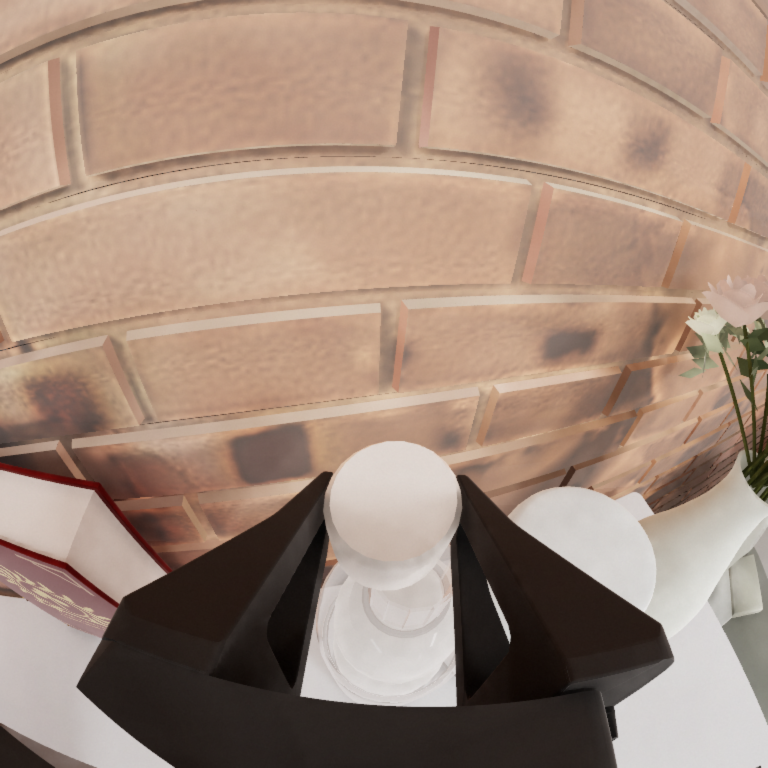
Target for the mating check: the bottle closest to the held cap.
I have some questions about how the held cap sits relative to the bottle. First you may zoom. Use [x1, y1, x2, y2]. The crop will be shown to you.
[250, 450, 490, 690]
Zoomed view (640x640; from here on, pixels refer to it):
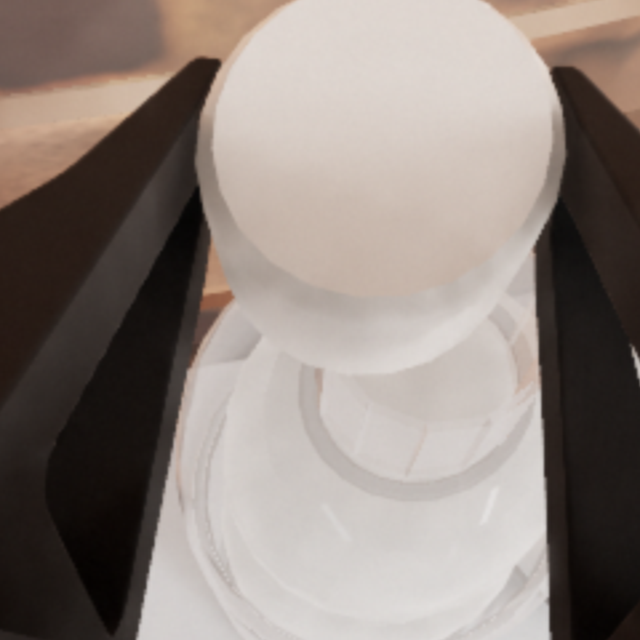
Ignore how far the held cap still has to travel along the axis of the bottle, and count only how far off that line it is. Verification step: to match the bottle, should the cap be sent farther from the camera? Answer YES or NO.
NO
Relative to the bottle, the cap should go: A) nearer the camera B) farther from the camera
A
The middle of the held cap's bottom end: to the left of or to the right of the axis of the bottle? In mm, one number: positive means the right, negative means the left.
-11
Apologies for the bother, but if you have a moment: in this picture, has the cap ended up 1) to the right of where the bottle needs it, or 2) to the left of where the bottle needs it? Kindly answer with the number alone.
2
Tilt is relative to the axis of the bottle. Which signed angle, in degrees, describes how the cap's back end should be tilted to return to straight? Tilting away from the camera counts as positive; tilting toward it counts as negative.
+10°
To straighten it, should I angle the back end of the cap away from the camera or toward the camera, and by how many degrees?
Away from the camera, 10 degrees
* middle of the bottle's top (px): [440, 320]
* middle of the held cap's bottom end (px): [371, 222]
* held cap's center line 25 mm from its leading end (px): [381, 146]
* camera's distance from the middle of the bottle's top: 14.0 cm
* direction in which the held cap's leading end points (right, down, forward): [-0.03, 0.64, 0.77]
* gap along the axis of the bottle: 18 mm
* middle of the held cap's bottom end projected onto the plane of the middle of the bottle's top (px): [361, 284]
